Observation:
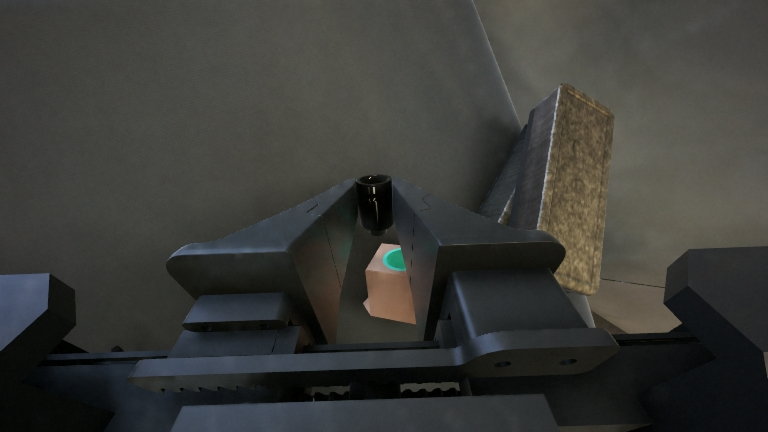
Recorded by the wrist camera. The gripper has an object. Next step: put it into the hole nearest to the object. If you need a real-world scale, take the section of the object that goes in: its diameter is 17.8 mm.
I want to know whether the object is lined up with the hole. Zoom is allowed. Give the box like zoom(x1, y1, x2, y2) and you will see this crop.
zoom(300, 150, 450, 300)
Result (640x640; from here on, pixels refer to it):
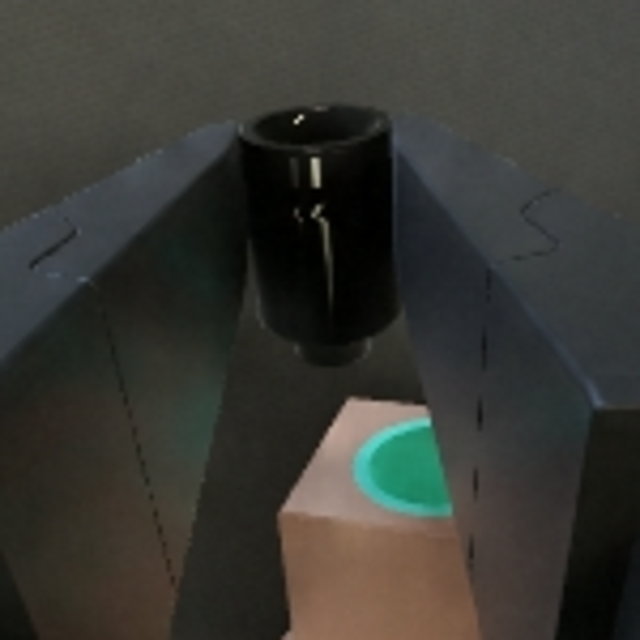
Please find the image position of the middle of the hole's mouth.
[438, 463]
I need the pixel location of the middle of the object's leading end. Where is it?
[333, 351]
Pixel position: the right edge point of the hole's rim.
[508, 459]
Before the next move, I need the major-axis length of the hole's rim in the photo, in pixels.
141
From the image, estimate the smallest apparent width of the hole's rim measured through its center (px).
80
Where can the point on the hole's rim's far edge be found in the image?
[433, 426]
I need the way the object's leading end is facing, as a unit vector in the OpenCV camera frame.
[0.06, 0.90, 0.42]
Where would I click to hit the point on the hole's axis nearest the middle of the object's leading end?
[433, 349]
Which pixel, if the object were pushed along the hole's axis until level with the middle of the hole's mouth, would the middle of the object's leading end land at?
[343, 463]
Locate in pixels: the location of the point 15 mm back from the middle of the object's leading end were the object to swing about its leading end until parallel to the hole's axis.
[324, 240]
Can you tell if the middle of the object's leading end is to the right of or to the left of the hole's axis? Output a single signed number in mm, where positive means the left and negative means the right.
12.4
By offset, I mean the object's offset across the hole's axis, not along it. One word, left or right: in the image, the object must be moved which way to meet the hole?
right
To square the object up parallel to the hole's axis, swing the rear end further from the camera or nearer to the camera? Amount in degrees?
1° further
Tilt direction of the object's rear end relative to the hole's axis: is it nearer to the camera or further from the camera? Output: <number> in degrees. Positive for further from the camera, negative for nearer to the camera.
-1
